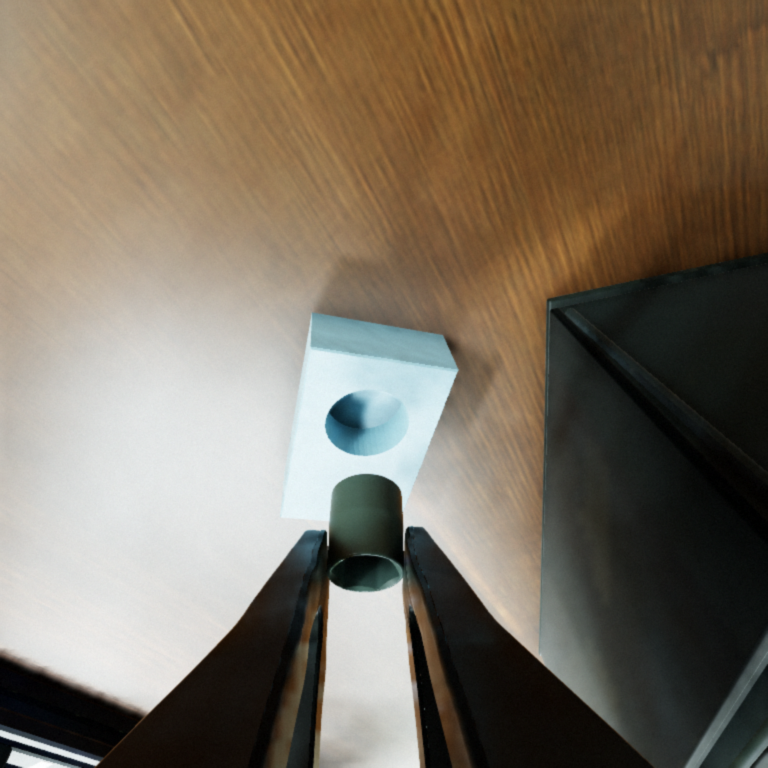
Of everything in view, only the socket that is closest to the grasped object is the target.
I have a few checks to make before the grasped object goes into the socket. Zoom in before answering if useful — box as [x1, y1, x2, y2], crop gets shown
[160, 300, 480, 620]
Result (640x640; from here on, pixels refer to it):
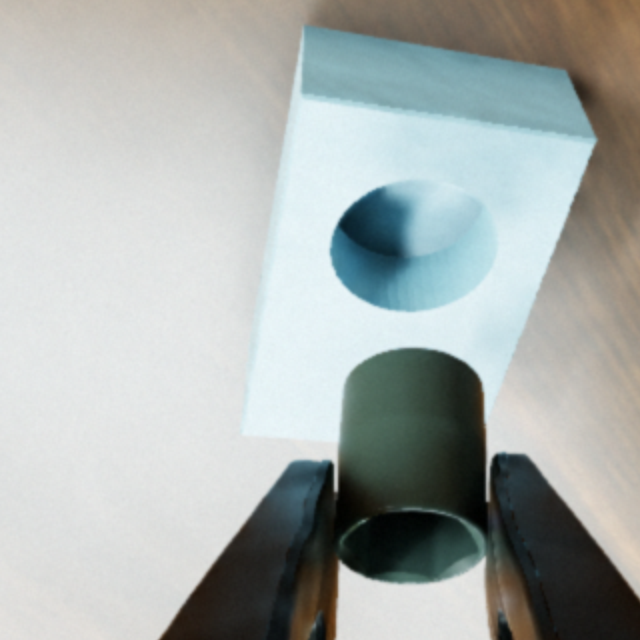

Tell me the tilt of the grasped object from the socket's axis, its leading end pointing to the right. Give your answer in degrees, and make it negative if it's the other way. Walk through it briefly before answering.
Leading end at (413, 389)
10 mm back along its center line: (412, 467)
If it were straight, that would be at (420, 461)
The difference has a component of 8.7 px to the left
At about 9.46 px/mm, that's 8.7 / 9.46 = 0.9 mm
Its back end leans asin(0.9 / 10) = 5° that way, so its leading end points to the right
Answer: +5

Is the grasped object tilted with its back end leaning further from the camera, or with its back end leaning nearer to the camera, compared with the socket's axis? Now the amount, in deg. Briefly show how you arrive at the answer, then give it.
Leading end at (413, 389)
10 mm back along its center line: (412, 467)
If it were straight, that would be at (420, 461)
The difference has a component of 5.2 px further from the camera
At about 6.06 px/mm, that's 5.2 / 6.06 = 0.9 mm
Its back end leans asin(0.9 / 10) = 5° that way, so its leading end points nearer to the camera
Answer: 5° further

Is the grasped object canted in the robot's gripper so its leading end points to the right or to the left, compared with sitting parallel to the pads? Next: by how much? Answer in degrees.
2° right

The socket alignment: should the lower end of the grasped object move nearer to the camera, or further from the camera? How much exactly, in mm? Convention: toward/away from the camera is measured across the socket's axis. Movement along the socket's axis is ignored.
6.0 mm nearer

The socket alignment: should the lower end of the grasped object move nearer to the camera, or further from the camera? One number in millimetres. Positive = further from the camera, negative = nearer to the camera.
-6.0

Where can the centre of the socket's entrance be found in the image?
(415, 248)

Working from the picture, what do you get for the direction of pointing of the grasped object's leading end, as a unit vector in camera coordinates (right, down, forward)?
[-0.02, -0.64, 0.77]

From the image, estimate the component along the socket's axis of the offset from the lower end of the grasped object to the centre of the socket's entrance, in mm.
17.8

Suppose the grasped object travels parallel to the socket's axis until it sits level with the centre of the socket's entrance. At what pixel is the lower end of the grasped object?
(403, 286)

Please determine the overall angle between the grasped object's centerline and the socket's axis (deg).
7
